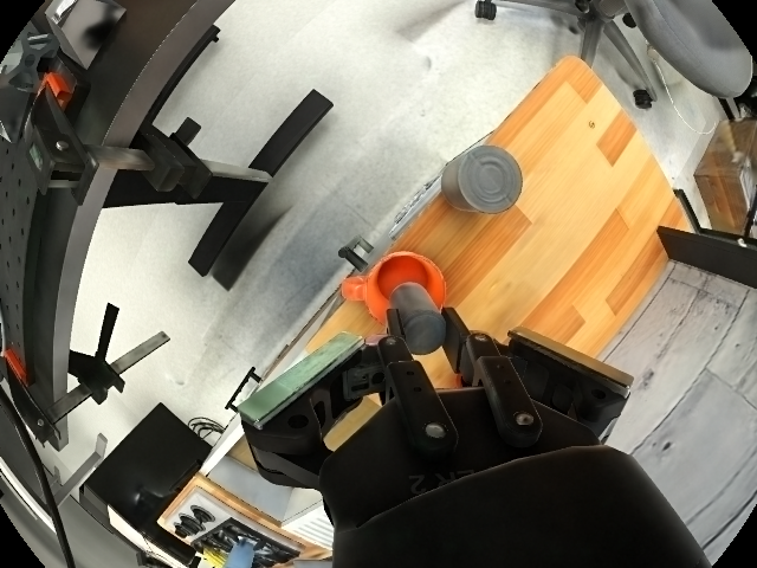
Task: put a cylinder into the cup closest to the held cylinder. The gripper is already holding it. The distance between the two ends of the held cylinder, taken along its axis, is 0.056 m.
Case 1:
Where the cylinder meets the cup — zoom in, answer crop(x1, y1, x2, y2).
crop(310, 240, 460, 390)
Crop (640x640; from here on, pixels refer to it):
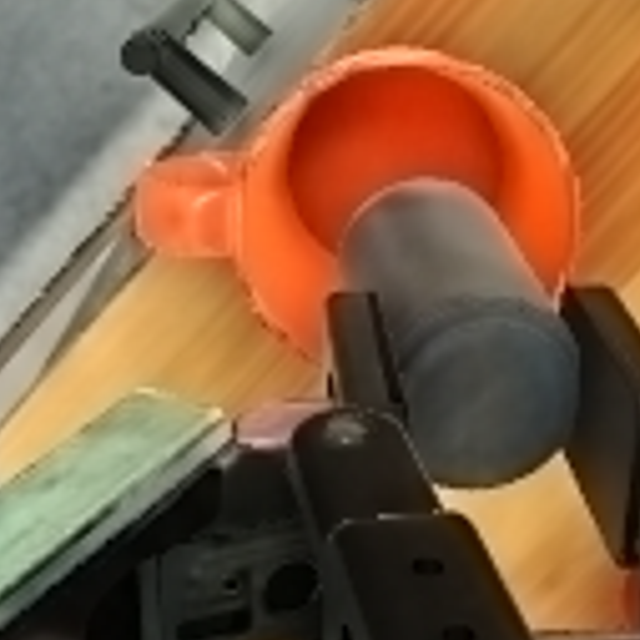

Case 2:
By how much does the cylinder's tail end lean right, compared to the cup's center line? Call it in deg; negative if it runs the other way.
4

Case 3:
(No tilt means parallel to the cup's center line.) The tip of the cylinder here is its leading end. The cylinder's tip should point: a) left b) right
b

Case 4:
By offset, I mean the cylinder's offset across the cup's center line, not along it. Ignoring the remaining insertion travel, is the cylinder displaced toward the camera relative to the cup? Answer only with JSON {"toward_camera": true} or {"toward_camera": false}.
{"toward_camera": false}

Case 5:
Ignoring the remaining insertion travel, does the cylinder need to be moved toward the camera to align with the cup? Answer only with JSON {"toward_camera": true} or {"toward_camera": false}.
{"toward_camera": true}

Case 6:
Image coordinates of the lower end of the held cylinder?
(422, 259)

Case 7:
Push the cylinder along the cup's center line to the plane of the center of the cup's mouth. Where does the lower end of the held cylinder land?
(421, 256)

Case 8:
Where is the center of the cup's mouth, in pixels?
(407, 229)

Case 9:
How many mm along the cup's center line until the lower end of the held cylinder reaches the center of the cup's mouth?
Unclear from this far: about 0 to 20 mm. A closer look would help.

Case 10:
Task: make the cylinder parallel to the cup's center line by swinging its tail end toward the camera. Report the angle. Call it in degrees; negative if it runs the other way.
2

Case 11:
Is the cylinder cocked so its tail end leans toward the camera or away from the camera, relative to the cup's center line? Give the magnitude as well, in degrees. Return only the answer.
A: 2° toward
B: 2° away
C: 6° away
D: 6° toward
B

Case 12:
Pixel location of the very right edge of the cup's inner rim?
(568, 195)

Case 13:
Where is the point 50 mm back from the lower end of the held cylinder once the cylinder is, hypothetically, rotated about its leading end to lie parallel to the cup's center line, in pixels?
(448, 382)

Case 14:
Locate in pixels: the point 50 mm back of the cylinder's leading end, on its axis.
(478, 391)

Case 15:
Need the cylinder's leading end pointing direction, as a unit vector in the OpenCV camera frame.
[-0.05, -0.28, 0.96]

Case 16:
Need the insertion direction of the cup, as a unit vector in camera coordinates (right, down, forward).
[0.03, -0.26, 0.97]

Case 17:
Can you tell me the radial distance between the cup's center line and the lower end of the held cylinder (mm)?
5.3 mm
